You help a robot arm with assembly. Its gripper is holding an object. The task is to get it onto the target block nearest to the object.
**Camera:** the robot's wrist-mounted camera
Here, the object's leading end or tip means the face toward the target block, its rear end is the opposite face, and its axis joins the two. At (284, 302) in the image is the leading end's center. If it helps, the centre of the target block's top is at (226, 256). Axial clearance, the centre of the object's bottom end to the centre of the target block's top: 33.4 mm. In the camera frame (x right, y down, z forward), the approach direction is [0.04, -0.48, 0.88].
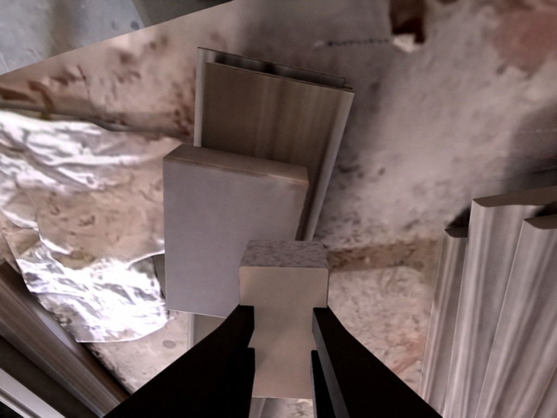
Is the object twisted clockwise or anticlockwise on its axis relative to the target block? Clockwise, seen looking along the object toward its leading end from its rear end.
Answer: Anticlockwise
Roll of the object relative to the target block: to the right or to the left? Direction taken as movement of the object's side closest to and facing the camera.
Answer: Left
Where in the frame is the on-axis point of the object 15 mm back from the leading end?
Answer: (283, 328)
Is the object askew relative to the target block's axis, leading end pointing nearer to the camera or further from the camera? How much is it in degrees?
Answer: 10 degrees further
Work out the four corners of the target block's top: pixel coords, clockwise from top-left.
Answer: (160, 156), (310, 184), (273, 327), (164, 310)
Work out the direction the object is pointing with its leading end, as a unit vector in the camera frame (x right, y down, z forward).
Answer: [0.04, -0.30, 0.95]
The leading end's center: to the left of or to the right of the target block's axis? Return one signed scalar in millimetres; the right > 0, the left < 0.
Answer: 30.8
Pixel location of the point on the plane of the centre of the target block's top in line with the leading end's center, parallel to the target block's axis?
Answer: (285, 253)
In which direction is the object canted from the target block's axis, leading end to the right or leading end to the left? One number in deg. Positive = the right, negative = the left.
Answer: 2
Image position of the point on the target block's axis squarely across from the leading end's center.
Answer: (210, 305)
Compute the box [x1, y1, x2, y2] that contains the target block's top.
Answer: [160, 156, 310, 327]
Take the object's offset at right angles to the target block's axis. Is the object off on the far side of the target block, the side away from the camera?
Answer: No
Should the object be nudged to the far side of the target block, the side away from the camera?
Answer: Yes
